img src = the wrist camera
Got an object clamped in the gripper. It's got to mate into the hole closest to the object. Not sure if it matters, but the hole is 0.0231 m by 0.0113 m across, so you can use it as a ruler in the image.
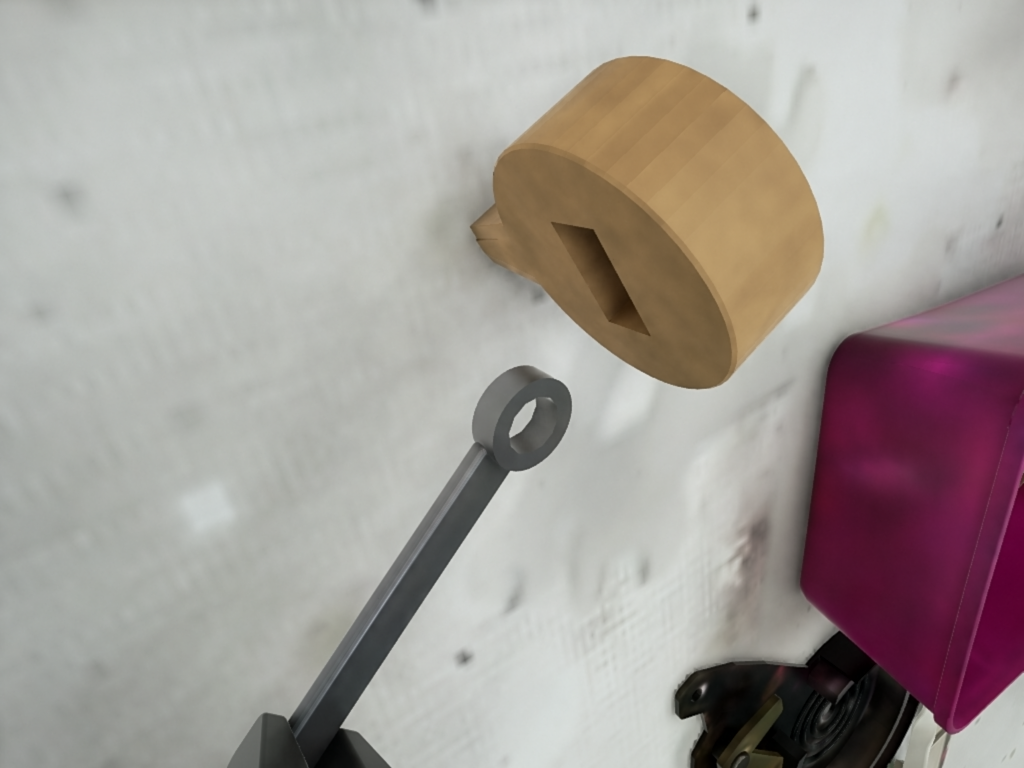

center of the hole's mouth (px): (601, 280)
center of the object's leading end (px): (551, 376)
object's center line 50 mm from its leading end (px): (391, 620)
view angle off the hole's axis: 67°
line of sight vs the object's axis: 86°
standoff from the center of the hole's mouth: 16 mm
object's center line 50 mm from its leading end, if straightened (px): (336, 594)
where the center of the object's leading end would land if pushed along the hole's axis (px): (612, 314)
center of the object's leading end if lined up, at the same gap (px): (536, 345)
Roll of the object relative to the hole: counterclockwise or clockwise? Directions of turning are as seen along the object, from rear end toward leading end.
clockwise
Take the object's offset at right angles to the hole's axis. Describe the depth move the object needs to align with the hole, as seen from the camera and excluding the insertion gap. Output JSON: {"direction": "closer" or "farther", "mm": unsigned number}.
{"direction": "closer", "mm": 8}
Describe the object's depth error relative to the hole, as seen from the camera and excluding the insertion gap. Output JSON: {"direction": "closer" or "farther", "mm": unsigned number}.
{"direction": "farther", "mm": 8}
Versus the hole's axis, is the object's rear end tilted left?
no
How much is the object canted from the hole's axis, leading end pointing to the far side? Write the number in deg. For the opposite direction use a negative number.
-9
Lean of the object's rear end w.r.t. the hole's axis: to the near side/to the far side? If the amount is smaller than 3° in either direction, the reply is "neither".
far side
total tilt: 14°
